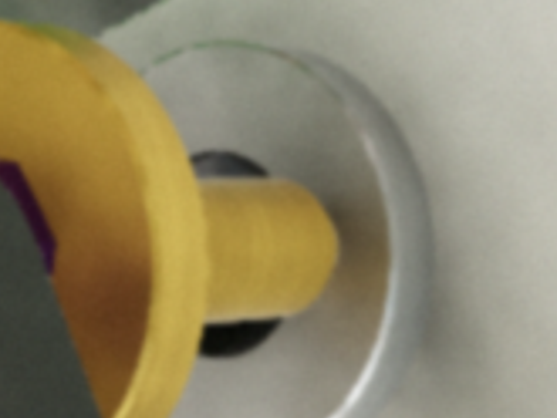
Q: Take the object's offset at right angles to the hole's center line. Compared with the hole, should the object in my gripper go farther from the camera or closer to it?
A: It should go farther from the camera.
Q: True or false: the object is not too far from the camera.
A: True
